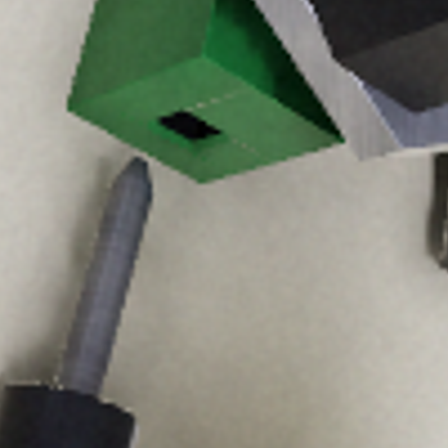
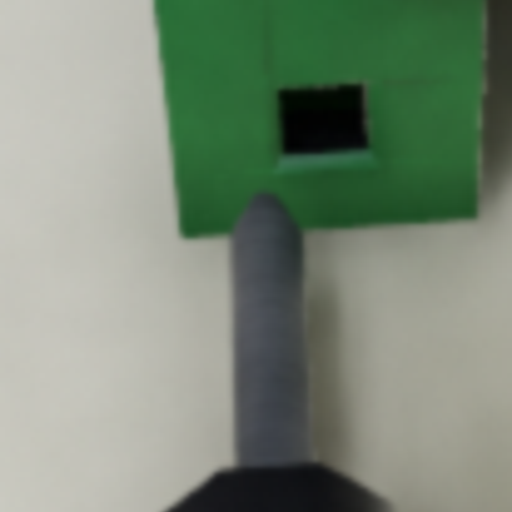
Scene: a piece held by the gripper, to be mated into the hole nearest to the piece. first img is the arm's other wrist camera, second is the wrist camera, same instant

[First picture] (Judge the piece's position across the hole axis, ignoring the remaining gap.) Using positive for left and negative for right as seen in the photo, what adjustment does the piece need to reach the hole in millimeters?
-4.5 mm
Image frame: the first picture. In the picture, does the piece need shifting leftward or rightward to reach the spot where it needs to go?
It needs shifting rightward.
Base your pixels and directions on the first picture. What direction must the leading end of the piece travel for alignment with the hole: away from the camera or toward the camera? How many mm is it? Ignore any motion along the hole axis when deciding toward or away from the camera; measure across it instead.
Away, 1.3 mm
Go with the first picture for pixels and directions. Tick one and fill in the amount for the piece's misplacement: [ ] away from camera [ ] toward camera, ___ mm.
Toward camera, 1.3 mm
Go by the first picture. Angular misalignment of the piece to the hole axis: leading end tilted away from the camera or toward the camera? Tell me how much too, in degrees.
Toward, 0.8°
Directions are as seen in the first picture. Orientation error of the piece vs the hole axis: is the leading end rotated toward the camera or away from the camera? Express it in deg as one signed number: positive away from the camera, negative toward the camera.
-0.8
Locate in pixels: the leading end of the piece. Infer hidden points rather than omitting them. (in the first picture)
(140, 159)
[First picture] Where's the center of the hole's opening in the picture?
(188, 129)
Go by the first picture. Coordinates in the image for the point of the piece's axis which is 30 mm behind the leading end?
(71, 411)
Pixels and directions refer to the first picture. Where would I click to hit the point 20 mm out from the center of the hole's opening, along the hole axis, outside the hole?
(148, 289)
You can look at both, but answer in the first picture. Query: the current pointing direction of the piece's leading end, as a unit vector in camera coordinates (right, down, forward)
[0.25, -0.83, 0.49]
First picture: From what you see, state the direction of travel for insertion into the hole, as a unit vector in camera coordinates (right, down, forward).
[0.25, -0.83, 0.51]
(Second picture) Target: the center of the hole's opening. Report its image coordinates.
(324, 125)
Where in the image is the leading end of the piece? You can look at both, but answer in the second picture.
(264, 199)
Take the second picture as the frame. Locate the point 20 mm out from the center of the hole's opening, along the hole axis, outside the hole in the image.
(338, 330)
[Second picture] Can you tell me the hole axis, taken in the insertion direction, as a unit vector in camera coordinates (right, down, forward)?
[-0.01, -0.75, 0.66]
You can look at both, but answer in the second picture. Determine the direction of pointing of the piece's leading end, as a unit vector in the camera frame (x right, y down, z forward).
[-0.01, -0.76, 0.65]
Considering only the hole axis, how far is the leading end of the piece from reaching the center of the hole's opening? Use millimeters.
5.7 mm
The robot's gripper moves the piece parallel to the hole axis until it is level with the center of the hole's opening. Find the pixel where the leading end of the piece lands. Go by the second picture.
(262, 145)
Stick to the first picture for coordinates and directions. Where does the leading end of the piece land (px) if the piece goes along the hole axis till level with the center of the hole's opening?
(151, 115)
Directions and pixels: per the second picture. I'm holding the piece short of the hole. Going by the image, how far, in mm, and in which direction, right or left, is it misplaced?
4.4 mm, left
